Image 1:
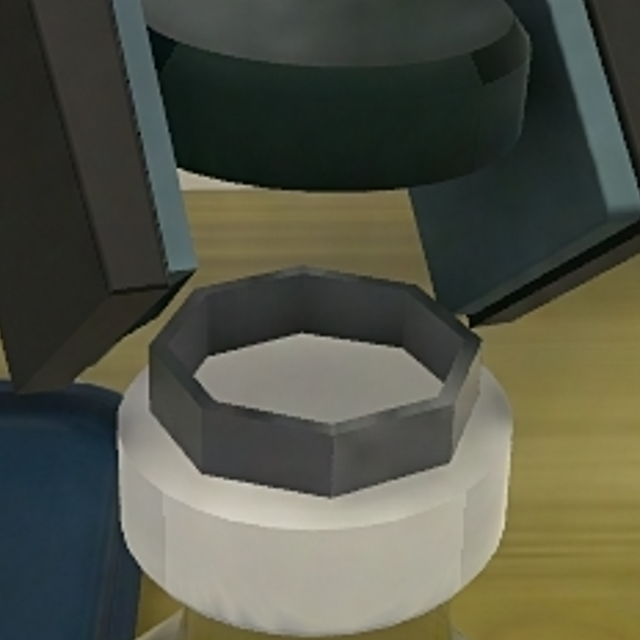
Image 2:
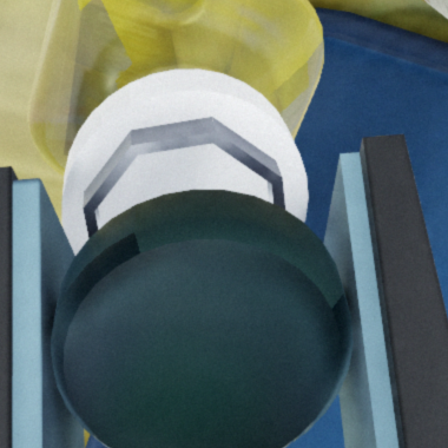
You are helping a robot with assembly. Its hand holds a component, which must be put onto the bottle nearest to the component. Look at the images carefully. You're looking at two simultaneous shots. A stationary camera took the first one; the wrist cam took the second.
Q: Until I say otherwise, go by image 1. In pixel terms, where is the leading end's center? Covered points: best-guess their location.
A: (313, 116)
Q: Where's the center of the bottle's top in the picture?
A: (315, 342)
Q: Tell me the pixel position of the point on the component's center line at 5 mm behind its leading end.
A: (318, 55)
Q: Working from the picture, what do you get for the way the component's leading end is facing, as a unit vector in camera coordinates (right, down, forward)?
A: [-0.06, 0.91, 0.41]
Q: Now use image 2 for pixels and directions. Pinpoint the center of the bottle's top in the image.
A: (187, 230)
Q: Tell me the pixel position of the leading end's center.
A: (198, 319)
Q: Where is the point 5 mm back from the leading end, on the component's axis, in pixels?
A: (199, 342)
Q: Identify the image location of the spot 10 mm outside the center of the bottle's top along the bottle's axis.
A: (193, 266)
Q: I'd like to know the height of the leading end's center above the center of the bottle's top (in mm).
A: 19.0 mm
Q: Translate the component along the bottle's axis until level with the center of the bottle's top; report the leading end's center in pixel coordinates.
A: (188, 244)
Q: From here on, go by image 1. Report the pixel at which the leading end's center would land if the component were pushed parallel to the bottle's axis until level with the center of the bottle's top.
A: (307, 331)
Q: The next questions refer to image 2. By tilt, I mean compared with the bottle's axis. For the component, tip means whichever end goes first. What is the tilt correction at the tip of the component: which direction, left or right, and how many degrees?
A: Left, 3°
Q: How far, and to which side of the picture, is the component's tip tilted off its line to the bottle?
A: 3° to the right
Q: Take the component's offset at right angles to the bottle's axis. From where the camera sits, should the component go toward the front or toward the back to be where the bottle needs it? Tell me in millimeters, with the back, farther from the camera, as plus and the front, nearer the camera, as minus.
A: -1.9 mm
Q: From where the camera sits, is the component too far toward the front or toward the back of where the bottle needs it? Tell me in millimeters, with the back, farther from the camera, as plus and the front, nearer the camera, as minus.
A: +1.9 mm
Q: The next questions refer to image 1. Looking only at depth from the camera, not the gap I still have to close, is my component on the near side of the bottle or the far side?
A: It's on the far side.
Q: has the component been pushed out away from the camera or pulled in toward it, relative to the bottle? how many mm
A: pushed out away from the camera, 1.8 mm
